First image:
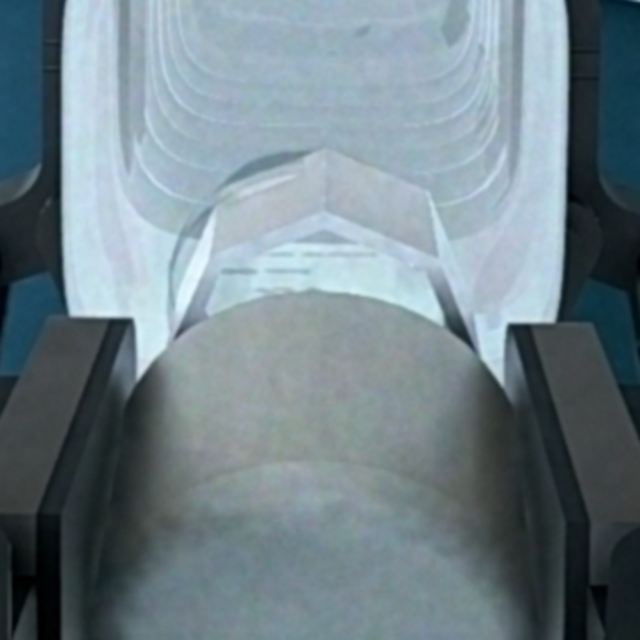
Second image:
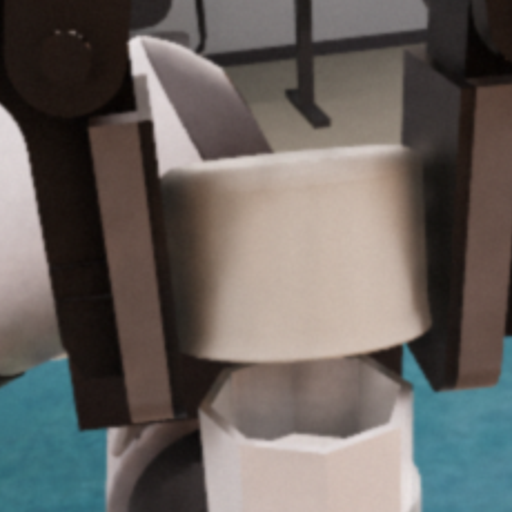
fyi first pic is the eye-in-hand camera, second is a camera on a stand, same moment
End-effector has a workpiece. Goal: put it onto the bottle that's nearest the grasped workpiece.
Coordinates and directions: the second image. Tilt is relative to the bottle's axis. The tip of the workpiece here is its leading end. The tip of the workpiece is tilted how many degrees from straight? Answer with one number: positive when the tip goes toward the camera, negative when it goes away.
+13.3°
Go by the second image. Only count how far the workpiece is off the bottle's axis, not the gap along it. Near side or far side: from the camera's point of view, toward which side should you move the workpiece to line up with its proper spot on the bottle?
Near side
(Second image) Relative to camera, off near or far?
Far
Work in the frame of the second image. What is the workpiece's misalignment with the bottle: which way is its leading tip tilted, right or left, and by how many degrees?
Right, 1.6 degrees
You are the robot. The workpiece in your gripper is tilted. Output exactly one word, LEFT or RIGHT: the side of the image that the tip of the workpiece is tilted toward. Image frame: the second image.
RIGHT
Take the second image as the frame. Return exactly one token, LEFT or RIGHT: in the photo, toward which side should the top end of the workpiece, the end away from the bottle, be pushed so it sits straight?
RIGHT
